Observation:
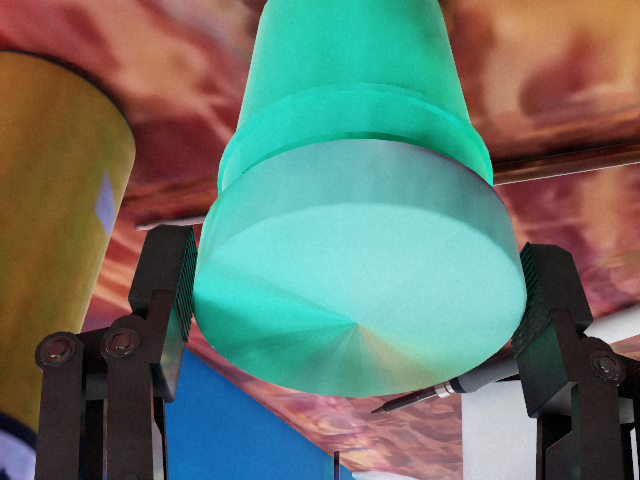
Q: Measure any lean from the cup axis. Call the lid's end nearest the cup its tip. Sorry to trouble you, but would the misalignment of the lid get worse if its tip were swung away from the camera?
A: Yes
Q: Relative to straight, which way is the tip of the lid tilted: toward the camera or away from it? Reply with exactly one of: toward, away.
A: away
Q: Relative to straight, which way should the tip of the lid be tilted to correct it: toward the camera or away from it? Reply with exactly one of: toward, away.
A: toward
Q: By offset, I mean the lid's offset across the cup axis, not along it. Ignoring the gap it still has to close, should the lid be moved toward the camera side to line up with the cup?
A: No
